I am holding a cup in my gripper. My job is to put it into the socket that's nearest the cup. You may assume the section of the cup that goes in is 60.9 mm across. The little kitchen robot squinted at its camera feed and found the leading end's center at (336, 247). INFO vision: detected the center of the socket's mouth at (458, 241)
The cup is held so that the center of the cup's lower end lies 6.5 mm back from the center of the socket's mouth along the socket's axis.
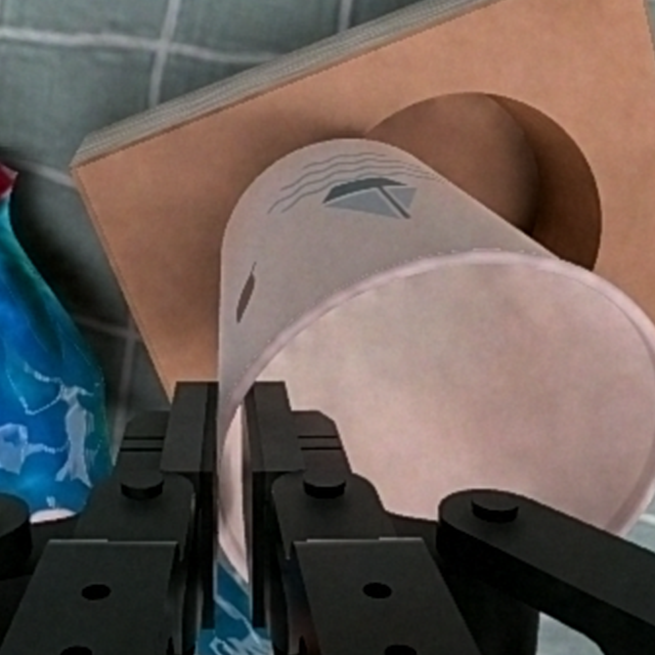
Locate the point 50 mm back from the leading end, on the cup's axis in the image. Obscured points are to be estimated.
(397, 370)
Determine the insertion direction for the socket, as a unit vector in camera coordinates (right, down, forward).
[-0.05, -0.32, 0.95]
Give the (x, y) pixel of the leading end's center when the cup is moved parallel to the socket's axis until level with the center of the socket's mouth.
(331, 240)
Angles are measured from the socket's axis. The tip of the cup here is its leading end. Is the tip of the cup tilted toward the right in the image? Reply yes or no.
no
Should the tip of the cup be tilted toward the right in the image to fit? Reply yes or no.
yes
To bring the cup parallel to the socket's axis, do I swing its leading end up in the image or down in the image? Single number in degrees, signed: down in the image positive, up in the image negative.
11.9
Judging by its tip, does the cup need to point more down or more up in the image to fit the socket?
down
